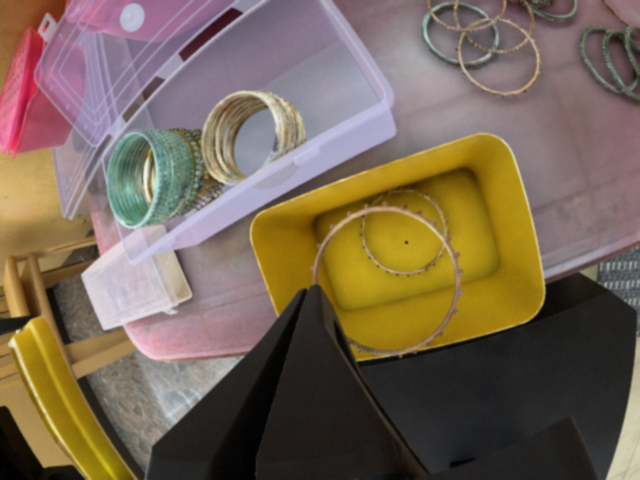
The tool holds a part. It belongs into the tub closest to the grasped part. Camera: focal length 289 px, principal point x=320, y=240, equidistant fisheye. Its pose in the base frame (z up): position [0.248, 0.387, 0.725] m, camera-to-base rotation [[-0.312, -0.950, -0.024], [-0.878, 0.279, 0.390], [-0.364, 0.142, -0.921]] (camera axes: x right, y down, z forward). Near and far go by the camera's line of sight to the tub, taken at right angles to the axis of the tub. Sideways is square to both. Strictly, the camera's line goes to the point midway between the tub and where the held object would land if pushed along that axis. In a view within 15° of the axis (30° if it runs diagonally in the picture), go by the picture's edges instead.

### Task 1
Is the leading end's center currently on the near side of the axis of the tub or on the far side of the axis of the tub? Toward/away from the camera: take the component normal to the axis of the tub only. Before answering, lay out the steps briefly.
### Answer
Leading end at x=384, y=282, tub at x=392, y=266
Gap along the axis ≈ 18.8 mm
Pushed straight in, it lands at x=390, y=270
Its miss has a component of 3.9 px to the far side
Scale that way ≈ 2.28 px/mm
Offset = 3.9 / 2.28 = 1.7 mm
Answer: Far side

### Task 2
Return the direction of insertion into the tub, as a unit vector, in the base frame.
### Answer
[0.00, 0.00, -1.00]

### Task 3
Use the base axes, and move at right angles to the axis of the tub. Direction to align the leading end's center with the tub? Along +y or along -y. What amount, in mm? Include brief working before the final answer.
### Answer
Move right ≈ -0.4 mm, along [-0.70, -0.71, 0.00]
Move to the far side ≈ -1.7 mm, along [-0.71, 0.70, 0.00]
y: -0.4 × -0.71 + -1.7 × 0.7 = -0.9 mm
Answer: -y, 0.9 mm

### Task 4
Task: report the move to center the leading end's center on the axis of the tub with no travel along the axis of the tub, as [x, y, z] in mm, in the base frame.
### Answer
[1.5, -0.9, 0.0]

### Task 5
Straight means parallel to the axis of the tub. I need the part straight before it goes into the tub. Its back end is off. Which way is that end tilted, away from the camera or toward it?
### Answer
Toward the camera.

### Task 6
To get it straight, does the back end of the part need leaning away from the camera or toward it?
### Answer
Away from the camera
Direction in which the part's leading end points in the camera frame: [0.40, -0.01, 0.92]
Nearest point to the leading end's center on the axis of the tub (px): x=385, y=278
